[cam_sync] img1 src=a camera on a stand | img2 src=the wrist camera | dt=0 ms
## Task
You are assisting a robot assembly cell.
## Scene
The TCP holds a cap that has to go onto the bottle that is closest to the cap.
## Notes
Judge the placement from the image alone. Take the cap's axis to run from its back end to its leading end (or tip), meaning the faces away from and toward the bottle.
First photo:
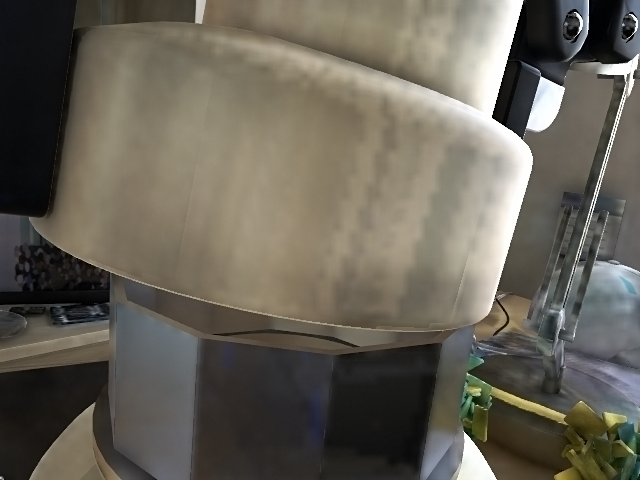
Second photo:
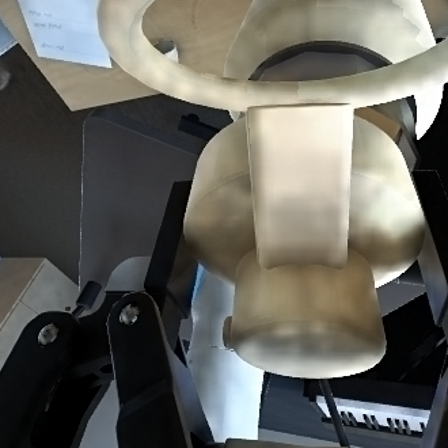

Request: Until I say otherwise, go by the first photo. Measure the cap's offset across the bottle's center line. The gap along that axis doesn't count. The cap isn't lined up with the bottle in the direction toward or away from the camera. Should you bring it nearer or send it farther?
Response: Farther
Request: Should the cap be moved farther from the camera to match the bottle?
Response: Yes
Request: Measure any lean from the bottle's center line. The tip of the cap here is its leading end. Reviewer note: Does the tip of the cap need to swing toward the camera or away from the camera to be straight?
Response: The tip needs to swing 3° away from the camera.
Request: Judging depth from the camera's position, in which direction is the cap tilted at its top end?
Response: Away from the camera's position
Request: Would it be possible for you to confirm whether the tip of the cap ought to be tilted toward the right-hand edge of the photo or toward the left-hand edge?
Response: It ought to be tilted toward the right-hand edge.
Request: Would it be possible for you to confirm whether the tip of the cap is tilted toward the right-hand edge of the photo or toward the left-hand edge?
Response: It is tilted toward the left-hand edge.
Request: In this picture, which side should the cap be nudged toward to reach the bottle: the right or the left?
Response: It should be nudged toward the right.
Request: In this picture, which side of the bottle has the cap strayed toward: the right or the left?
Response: It has strayed toward the left.
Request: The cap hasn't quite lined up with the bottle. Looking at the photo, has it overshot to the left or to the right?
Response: It has overshot to the left.
